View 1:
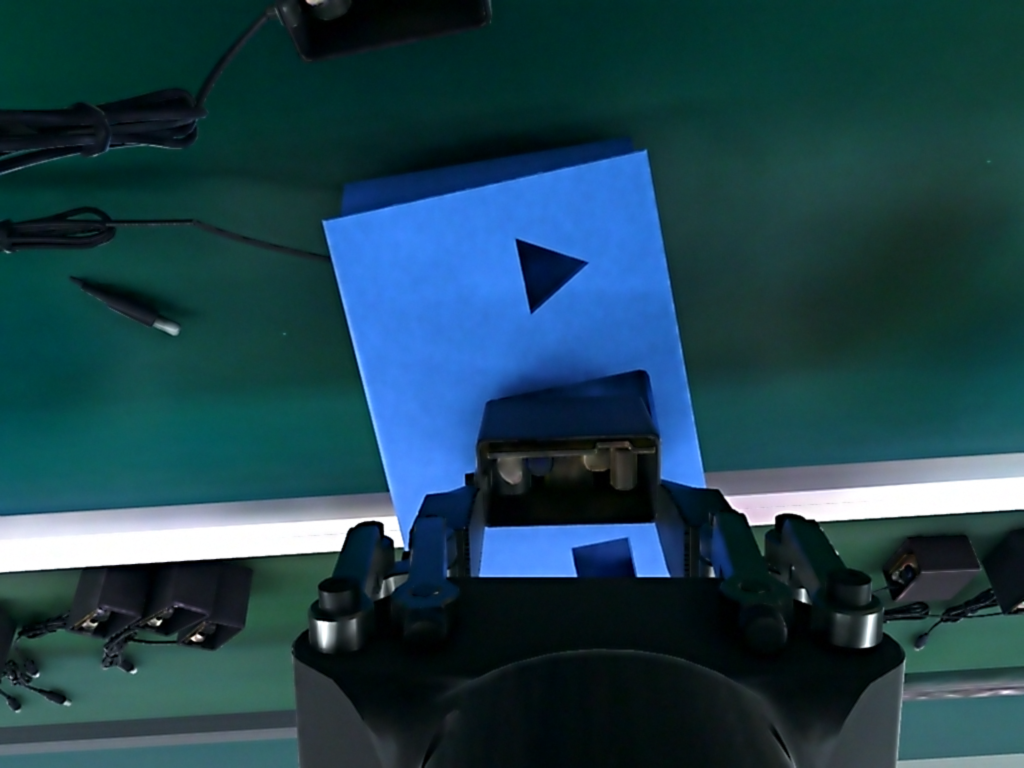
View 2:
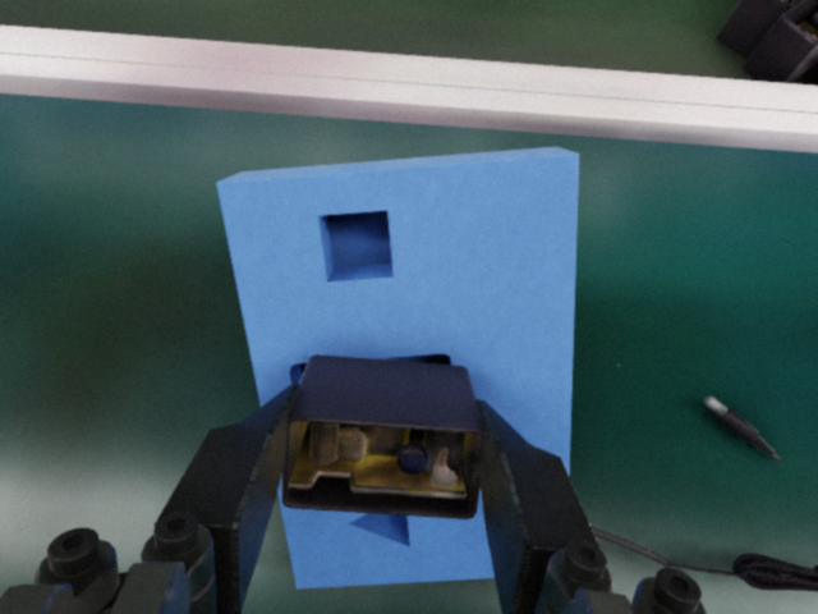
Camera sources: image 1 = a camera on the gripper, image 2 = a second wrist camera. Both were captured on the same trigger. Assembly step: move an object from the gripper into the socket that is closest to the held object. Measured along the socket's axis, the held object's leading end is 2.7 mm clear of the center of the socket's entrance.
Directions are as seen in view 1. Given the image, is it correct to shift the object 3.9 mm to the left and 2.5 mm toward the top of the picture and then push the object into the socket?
No. That move goes the wrong way. Swing the object's rear end 4° toward the top of the picture, pivoting on its leading end. Roll it 10° anticlockwise, as seen from its rear end. Shift the object 3.9 mm to the right and 2.5 mm toward the top of the picture. Then guide it straight in.
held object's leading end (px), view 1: (564, 435)
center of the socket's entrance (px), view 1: (576, 426)
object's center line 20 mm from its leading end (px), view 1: (566, 457)
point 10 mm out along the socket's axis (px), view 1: (578, 433)
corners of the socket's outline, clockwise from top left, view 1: (488, 400), (647, 367), (663, 451), (507, 482)
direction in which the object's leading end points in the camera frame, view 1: [0.03, -0.25, 0.97]
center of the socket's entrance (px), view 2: (373, 397)
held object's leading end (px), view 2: (386, 396)
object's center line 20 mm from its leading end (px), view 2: (384, 429)
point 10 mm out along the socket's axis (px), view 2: (371, 414)
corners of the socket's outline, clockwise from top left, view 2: (288, 364), (451, 353), (455, 429), (301, 439)
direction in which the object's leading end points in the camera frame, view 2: [-0.02, -0.29, 0.96]
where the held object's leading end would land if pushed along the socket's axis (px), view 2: (386, 392)
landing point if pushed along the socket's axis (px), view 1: (564, 433)
